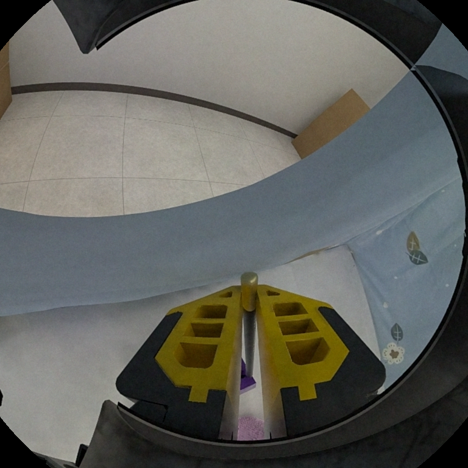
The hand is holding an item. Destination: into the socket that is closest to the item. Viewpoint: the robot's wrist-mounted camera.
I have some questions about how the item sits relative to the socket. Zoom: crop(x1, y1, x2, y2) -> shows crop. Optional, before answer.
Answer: crop(190, 310, 290, 410)
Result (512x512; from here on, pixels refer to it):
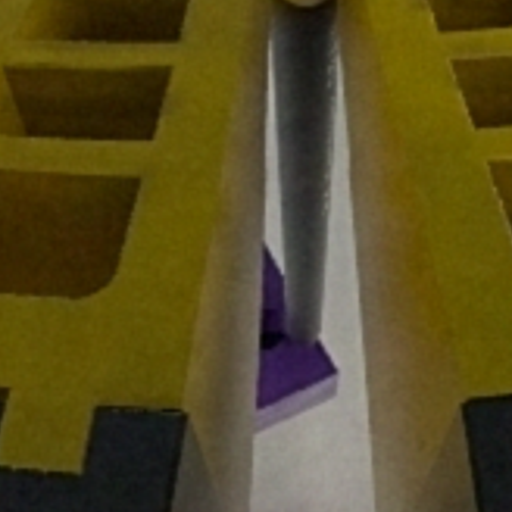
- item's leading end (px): x=304, y=331
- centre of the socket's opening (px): x=265, y=328
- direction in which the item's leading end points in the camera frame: [0.06, 0.79, 0.61]
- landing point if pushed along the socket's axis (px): x=304, y=334
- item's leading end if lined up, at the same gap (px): x=264, y=324
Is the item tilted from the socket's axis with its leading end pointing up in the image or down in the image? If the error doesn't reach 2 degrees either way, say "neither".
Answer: neither
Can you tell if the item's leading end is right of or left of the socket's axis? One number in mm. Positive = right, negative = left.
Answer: 8.4
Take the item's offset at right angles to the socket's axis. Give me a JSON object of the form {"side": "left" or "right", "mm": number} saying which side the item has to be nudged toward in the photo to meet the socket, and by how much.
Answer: {"side": "left", "mm": 8.4}
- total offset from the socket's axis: 8.6 mm
